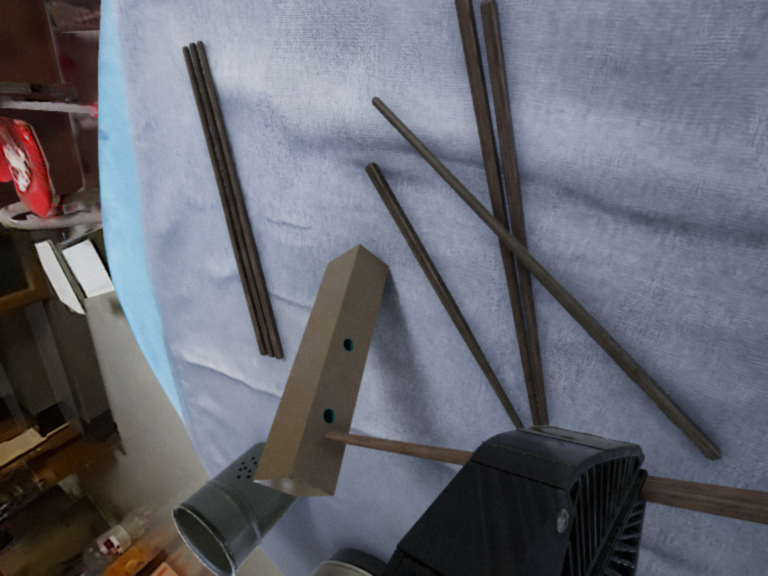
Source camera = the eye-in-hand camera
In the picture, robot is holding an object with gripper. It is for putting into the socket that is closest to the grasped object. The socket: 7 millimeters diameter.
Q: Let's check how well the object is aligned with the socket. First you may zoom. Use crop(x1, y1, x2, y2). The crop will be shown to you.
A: crop(290, 380, 390, 480)
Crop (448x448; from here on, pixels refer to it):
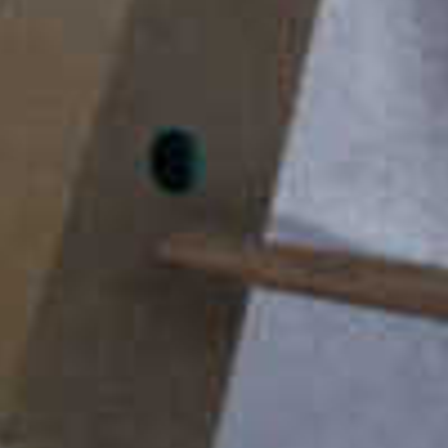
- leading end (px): [171, 249]
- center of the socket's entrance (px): [175, 161]
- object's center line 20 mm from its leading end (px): [309, 271]
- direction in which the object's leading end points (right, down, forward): [-0.77, 0.10, 0.63]
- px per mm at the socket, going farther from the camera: 7.3
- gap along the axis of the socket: 3.9 mm
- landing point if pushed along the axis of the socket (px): [149, 252]

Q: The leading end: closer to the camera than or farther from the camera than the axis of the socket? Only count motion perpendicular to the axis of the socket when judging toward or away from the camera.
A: closer

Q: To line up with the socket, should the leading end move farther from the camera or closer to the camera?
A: farther

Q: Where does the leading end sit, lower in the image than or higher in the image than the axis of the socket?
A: lower

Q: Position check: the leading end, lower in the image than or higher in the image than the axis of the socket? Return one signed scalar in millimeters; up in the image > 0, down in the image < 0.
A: -8.9

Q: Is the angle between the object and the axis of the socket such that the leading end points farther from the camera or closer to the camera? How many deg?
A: 5° closer

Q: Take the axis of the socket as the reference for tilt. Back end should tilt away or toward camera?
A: toward

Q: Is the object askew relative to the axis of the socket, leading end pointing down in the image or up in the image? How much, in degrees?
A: 13° up

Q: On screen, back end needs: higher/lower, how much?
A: Higher, 13°
